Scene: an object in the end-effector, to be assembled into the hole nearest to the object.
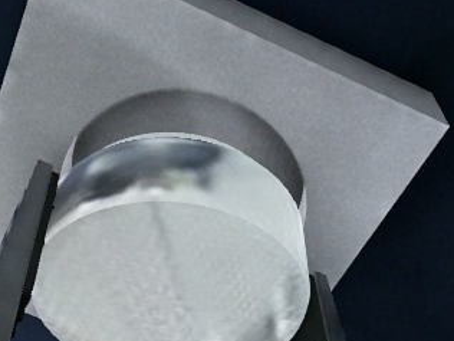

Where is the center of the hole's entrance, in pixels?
(180, 207)
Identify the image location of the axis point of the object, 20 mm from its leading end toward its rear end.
(168, 274)
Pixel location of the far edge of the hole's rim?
(159, 303)
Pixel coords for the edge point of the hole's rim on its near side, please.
(205, 91)
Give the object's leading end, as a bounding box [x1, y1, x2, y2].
[63, 132, 283, 292]
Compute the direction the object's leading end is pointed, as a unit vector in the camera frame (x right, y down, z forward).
[0.07, -0.71, 0.70]
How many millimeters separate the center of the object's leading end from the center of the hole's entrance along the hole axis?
8.1 mm
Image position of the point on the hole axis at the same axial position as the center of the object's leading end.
(177, 221)
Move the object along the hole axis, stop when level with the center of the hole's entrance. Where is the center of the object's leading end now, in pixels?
(175, 206)
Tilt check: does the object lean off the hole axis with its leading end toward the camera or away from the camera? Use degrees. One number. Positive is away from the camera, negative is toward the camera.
-12.5
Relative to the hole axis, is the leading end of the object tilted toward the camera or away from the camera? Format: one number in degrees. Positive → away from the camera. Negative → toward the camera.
-12.5
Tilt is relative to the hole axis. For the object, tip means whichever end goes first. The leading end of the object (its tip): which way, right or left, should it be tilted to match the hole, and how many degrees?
Right, 5.5°
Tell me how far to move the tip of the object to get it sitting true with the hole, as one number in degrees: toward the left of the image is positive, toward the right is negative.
-5.5°
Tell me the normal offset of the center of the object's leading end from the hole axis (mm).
1.2
